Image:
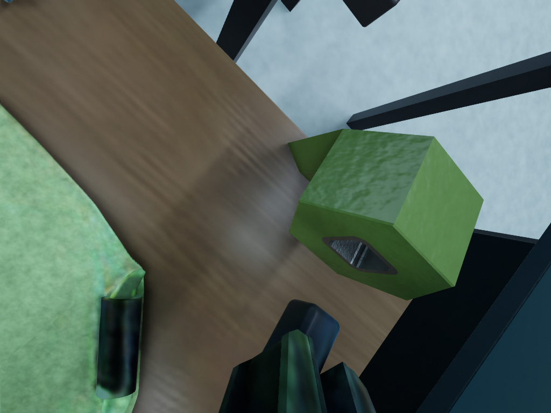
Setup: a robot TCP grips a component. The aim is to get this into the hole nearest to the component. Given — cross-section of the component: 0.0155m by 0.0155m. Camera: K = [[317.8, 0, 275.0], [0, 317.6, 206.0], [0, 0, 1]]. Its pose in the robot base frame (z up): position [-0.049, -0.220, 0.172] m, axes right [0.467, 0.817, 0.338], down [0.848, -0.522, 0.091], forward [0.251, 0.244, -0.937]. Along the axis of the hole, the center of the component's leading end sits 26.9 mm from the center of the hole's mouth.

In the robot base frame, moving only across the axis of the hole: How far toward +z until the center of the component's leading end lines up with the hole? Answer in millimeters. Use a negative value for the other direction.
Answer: -0.9
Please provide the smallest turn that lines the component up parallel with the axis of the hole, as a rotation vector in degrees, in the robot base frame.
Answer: [1, 0, 0]
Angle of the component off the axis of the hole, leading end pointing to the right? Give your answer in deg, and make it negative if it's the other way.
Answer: -1
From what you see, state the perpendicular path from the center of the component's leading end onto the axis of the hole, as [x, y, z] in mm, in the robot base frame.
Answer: [6.0, 1.9, -0.9]
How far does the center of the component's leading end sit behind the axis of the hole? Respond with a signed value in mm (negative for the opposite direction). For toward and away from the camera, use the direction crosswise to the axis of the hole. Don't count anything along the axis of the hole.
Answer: -4.5
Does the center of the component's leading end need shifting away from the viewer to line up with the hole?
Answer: yes
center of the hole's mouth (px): x=357, y=255
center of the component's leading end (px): x=316, y=309
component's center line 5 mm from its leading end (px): x=310, y=322
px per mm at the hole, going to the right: 2.7
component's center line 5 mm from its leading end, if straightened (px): x=309, y=322
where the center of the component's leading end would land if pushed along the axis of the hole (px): x=349, y=246
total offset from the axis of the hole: 6.4 mm
